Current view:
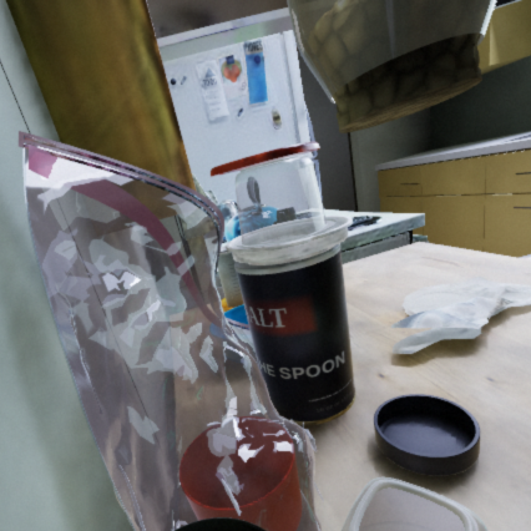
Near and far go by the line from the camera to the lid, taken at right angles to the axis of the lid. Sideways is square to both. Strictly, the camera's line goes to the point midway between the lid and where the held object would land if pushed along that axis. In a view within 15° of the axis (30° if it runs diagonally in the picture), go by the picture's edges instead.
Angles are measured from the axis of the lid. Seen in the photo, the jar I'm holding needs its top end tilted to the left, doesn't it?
No
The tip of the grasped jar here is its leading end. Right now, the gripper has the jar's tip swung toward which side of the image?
Right
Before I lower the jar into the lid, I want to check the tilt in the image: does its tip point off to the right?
Yes
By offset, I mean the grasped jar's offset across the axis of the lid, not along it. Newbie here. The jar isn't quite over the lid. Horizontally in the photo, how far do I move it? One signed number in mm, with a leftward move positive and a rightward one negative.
-2.3 mm
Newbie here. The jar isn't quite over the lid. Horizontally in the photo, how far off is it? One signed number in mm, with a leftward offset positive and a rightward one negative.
+2.3 mm
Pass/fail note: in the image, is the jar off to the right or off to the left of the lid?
Off to the left
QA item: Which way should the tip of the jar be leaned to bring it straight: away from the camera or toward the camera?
The tip should be leaned 4° away from the camera.
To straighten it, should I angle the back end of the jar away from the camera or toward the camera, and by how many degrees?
Toward the camera, 4 degrees
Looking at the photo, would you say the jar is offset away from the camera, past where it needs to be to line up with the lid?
No
